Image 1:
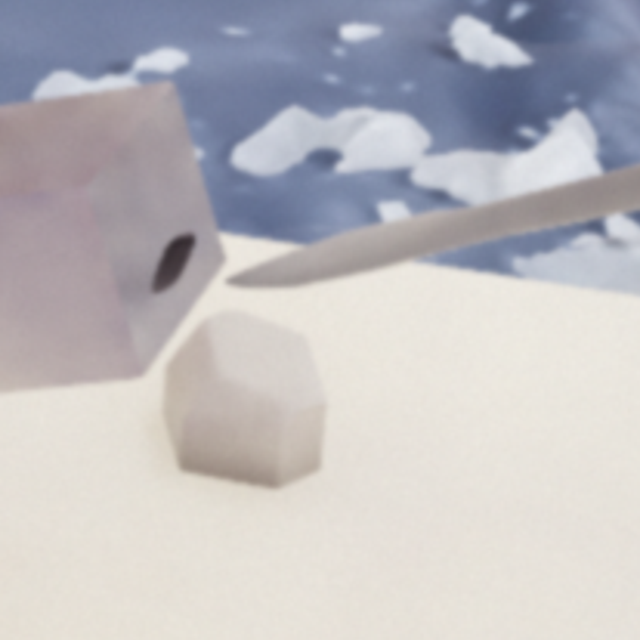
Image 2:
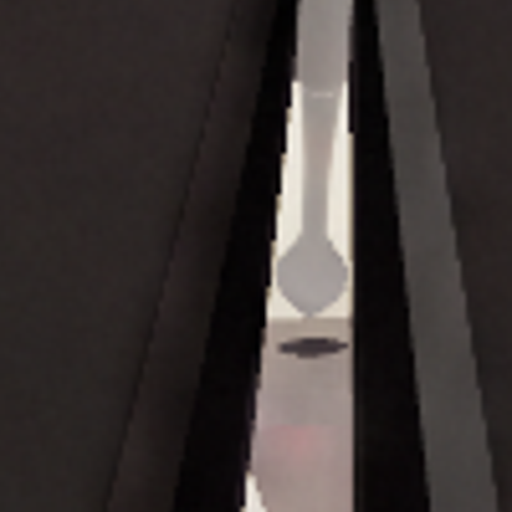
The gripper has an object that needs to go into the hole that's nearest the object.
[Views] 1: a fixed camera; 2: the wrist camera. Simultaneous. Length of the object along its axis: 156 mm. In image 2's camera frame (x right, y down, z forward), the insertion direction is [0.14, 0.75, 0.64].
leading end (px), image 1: (226, 281)
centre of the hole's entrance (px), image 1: (173, 261)
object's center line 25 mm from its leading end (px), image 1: (563, 207)
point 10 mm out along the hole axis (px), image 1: (318, 243)
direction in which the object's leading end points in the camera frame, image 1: [-0.78, 0.22, 0.58]
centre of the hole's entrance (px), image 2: (312, 347)
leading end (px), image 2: (309, 317)
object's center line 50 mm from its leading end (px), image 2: (323, 61)
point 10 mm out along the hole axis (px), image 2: (298, 296)
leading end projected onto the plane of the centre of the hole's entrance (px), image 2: (313, 333)
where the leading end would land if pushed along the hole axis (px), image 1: (180, 286)
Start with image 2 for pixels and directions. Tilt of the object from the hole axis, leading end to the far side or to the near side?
far side
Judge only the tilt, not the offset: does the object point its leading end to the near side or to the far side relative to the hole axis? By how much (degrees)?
far side, 11.7 degrees
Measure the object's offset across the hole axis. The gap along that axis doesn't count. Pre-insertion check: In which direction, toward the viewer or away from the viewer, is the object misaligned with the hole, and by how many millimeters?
Away from the viewer, 2 mm
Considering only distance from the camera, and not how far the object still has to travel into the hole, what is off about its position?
It is too far from the camera
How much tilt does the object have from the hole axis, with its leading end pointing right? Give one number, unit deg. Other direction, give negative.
-6.8
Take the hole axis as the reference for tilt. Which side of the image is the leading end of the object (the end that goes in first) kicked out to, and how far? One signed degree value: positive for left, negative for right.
6.8°
